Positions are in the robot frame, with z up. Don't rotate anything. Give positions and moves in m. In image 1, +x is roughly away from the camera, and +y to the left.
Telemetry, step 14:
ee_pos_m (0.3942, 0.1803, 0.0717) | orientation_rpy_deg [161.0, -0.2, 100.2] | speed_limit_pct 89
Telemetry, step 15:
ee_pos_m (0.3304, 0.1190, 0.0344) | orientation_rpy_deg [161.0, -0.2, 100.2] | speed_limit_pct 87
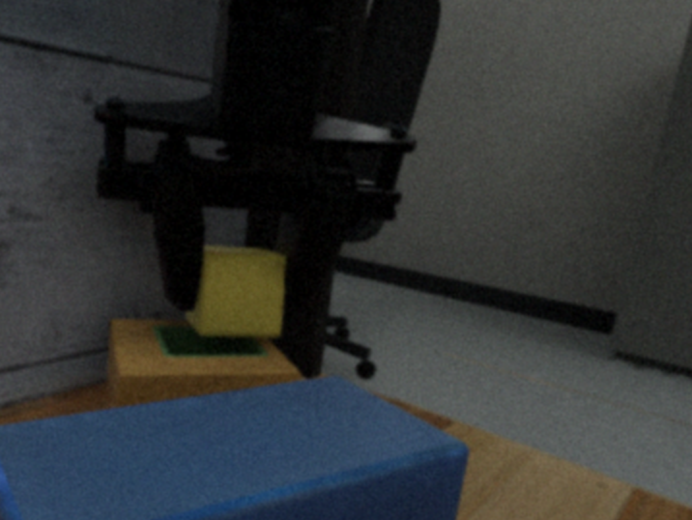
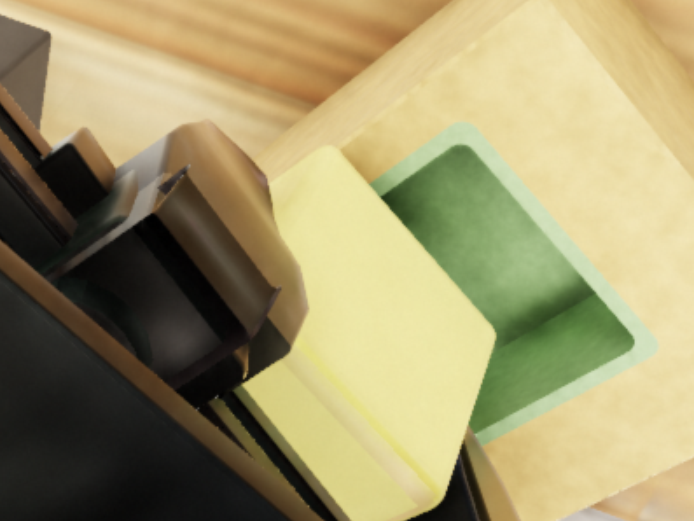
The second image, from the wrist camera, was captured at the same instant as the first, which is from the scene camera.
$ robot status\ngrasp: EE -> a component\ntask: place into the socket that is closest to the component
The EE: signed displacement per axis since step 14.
(-0.0638, -0.0613, -0.0373)
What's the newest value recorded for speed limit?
87%
